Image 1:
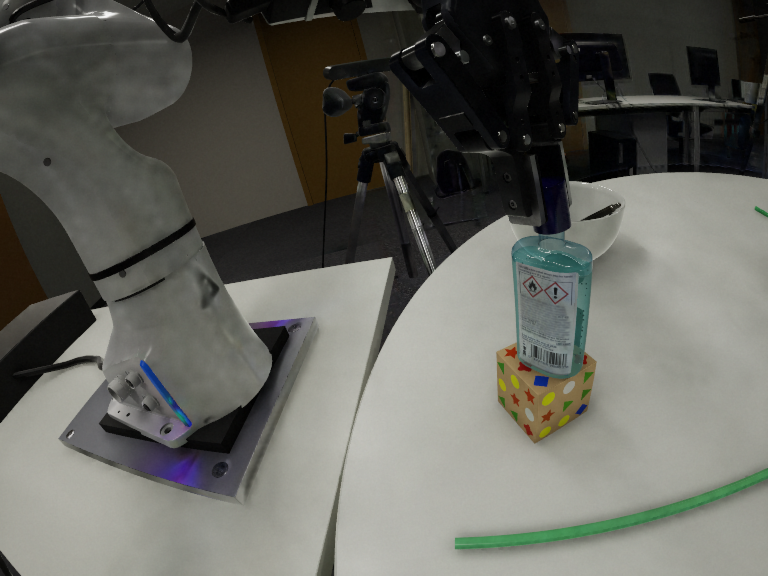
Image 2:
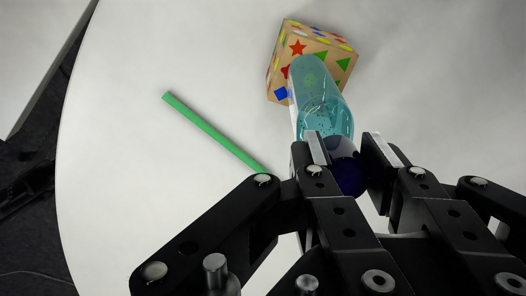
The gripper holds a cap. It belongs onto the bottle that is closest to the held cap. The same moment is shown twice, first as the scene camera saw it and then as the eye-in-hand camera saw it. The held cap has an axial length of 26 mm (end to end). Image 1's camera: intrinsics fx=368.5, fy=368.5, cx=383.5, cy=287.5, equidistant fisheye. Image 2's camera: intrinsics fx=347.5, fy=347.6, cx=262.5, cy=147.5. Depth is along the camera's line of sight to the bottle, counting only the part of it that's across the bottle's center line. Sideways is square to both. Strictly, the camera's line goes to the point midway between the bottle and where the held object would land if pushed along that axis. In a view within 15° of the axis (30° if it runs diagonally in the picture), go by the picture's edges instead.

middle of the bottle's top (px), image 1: [552, 243]
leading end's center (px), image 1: [552, 226]
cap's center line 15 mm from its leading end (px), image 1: [548, 201]
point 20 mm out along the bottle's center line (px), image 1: [550, 210]
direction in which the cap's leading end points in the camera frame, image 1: [0.33, 0.86, 0.40]
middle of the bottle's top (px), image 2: [327, 146]
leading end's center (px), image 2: [334, 154]
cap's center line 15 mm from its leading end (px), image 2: [339, 168]
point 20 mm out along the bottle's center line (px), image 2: [334, 167]
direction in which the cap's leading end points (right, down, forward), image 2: [0.04, -0.42, 0.91]
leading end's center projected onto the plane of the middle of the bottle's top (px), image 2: [331, 145]
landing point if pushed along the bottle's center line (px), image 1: [553, 242]

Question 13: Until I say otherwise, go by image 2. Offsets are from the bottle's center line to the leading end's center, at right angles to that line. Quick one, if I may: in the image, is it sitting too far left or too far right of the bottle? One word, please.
right

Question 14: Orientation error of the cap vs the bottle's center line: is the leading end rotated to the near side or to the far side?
far side
